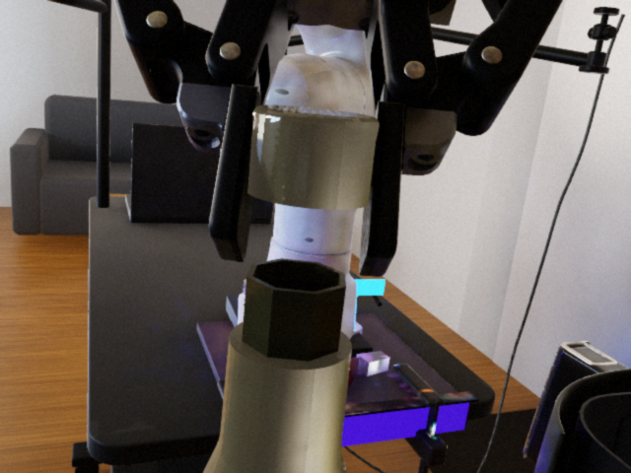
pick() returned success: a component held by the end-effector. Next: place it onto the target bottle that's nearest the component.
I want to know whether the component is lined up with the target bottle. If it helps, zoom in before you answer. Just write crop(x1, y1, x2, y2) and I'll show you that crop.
crop(160, 80, 440, 360)
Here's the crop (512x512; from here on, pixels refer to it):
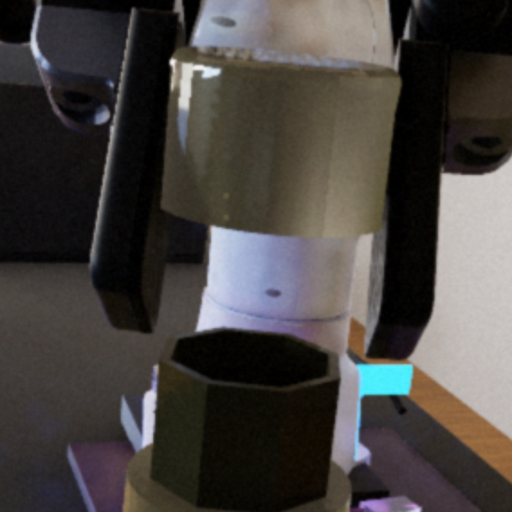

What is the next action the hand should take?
Move the component 5.0 mm toward the camera. Then slide it straight on.
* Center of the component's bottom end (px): (272, 209)
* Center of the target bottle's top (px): (251, 356)
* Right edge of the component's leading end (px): (387, 221)
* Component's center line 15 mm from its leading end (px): (283, 96)
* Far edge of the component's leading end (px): (274, 189)
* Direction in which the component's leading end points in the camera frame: [-0.10, 0.96, 0.26]
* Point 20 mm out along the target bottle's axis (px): (266, 209)
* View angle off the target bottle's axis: 70.9 deg
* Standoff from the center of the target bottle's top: 19.0 mm
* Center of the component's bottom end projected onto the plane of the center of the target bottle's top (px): (258, 345)
